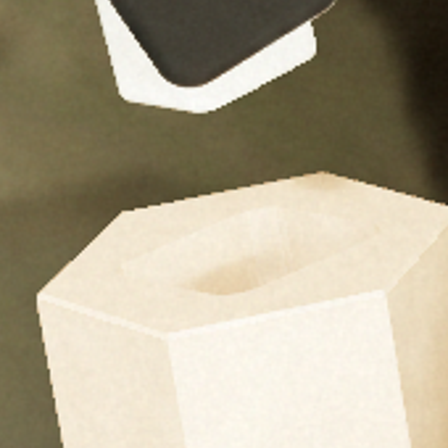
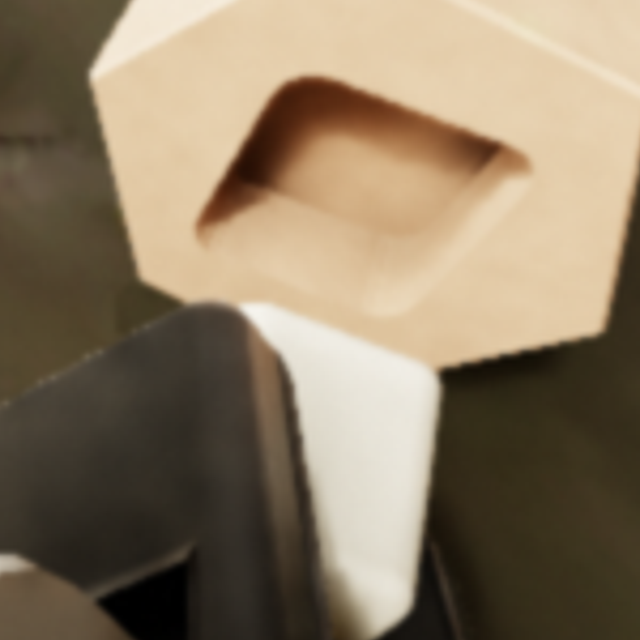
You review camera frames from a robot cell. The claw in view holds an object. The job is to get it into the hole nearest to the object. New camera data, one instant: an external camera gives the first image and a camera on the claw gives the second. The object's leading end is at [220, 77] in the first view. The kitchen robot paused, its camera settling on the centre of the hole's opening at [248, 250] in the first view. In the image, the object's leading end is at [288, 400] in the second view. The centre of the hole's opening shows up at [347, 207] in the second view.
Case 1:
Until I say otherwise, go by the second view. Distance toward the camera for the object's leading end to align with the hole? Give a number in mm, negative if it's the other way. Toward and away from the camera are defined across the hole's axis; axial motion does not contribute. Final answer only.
0
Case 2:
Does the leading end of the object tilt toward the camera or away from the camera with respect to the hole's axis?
away
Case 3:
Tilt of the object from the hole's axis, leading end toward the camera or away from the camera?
away
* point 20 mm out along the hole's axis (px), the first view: [219, 77]
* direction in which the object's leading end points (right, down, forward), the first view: [0.20, 0.91, 0.37]
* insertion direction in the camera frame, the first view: [0.14, 0.94, 0.31]
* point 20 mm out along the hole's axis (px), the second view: [291, 400]
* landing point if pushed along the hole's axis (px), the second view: [345, 206]
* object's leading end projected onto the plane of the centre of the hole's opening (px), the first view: [249, 250]
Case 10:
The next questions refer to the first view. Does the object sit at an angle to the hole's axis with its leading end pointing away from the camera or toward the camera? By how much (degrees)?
4° away
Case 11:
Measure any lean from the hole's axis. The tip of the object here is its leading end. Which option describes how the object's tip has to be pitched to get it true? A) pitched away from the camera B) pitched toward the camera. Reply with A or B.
B
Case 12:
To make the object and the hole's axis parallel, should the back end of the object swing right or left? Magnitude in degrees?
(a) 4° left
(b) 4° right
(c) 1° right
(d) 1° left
b
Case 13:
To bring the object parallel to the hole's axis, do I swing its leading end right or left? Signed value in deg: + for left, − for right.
4
